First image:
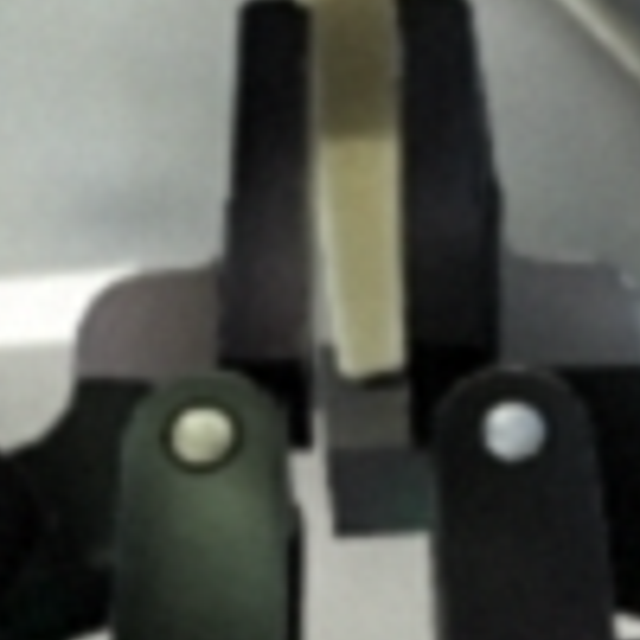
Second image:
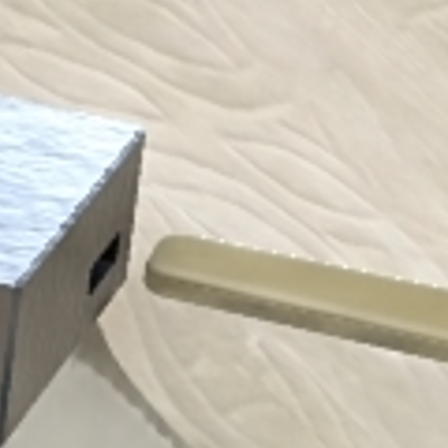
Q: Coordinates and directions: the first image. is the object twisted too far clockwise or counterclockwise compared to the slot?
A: counterclockwise
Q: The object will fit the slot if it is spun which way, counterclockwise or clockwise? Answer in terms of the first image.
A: clockwise
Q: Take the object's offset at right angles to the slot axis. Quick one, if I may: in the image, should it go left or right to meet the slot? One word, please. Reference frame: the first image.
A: right
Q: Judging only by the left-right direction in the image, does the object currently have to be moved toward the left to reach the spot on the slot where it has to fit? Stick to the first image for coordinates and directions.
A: No
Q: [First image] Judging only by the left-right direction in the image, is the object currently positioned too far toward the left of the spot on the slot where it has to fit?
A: Yes
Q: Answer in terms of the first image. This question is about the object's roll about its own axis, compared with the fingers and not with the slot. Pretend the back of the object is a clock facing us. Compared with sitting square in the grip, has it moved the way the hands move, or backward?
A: It has moved backward, 11°.
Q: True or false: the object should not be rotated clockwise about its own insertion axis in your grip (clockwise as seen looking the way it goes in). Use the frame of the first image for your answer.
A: False
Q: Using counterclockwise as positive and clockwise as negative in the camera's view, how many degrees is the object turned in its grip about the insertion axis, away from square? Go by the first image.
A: +11°
